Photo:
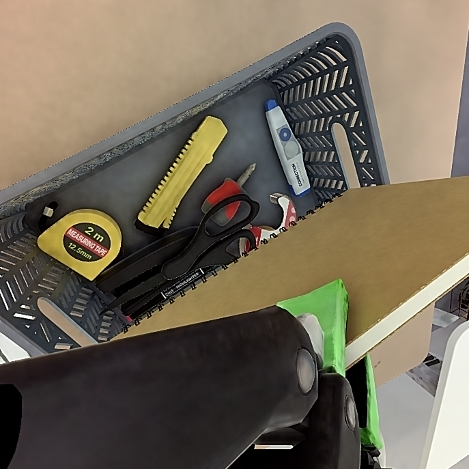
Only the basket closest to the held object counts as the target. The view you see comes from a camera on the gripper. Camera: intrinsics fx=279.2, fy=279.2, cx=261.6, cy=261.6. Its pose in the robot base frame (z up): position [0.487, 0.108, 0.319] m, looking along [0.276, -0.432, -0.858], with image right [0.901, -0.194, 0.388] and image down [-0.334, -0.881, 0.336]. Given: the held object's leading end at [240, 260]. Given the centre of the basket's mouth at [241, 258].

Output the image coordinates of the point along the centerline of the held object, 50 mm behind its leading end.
[259, 274]
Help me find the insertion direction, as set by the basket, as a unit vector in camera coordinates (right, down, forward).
[-0.39, -0.34, 0.86]
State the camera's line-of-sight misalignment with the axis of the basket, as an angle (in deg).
27 deg
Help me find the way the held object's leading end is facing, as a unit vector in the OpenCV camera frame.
[-0.31, -0.18, 0.93]
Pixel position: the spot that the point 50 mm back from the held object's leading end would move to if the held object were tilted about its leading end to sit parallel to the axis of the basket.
[266, 287]
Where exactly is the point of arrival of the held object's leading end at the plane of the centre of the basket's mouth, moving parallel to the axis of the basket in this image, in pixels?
[238, 258]
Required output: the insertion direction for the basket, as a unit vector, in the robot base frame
[0.00, 0.00, -1.00]
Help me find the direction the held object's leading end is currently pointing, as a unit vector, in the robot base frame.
[0.04, -0.18, -0.98]
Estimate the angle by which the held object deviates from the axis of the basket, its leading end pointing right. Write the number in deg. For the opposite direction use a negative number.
4
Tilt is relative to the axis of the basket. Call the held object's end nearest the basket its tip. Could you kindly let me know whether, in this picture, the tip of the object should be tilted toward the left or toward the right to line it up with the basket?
The tip should be tilted toward the left.
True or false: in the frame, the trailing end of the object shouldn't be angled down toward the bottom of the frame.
False
